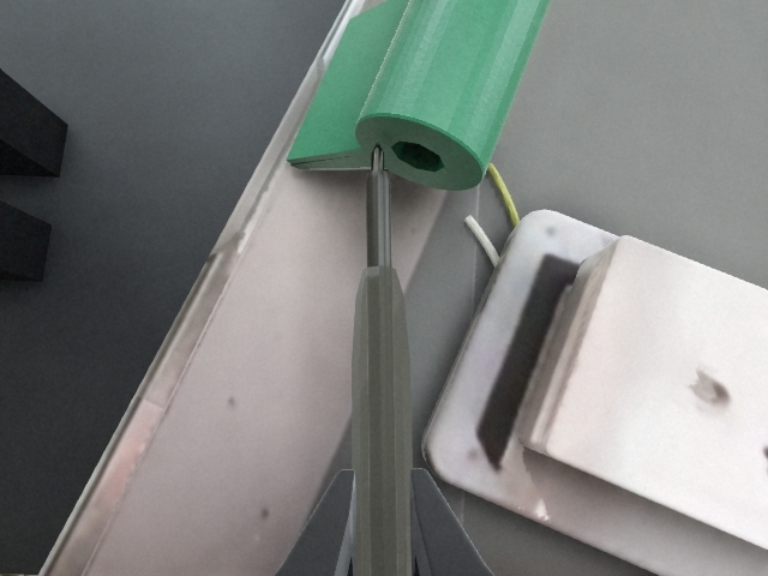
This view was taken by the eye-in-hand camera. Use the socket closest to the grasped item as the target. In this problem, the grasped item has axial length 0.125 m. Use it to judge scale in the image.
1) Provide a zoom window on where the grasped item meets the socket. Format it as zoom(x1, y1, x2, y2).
zoom(270, 20, 490, 240)
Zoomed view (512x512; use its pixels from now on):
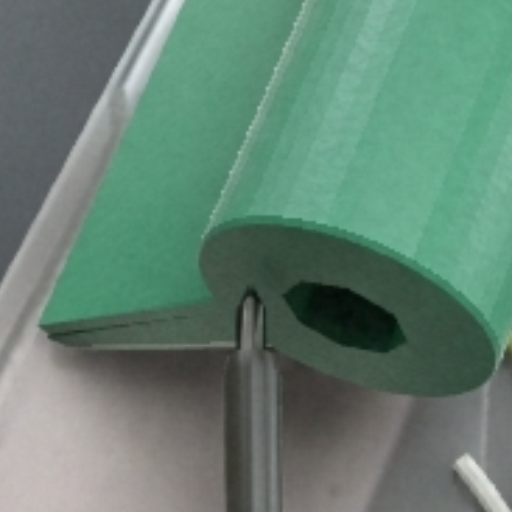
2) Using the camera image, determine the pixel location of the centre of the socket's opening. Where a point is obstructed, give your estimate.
(344, 318)
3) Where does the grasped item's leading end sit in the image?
(250, 280)
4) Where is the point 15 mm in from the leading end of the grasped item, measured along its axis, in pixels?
(252, 427)
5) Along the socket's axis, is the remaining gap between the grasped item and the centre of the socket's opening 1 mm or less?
yes
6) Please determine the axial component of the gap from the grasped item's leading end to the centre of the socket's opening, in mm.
0.4 mm
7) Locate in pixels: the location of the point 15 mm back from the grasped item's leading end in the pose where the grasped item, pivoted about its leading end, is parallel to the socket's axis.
(192, 416)
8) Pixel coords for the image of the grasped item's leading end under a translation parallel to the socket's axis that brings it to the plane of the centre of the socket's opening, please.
(251, 277)
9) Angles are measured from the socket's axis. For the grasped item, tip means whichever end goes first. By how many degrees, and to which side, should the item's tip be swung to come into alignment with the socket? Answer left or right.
22 degrees, right
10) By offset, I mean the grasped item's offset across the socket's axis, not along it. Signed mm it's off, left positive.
9.9 mm
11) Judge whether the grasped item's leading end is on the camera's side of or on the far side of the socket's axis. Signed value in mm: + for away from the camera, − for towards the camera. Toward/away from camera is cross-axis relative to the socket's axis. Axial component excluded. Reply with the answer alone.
-0.1
